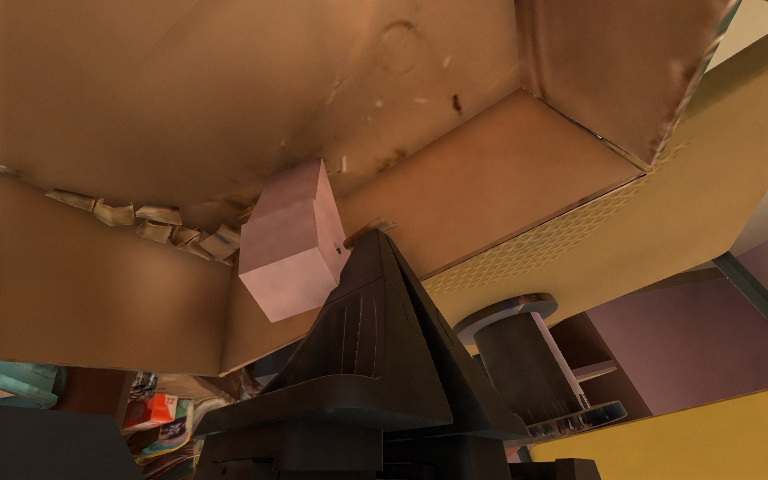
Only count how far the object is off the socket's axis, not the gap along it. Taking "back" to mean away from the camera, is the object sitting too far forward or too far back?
too far back
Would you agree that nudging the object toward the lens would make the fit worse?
No
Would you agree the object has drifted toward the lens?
No
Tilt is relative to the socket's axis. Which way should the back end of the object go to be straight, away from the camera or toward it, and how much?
Away from the camera, 8 degrees.
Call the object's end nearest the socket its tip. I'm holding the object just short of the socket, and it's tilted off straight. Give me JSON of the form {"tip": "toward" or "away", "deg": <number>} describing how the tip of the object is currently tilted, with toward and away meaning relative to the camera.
{"tip": "away", "deg": 8}
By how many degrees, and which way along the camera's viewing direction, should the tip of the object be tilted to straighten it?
8° toward the camera
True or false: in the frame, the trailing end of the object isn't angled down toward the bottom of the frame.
True
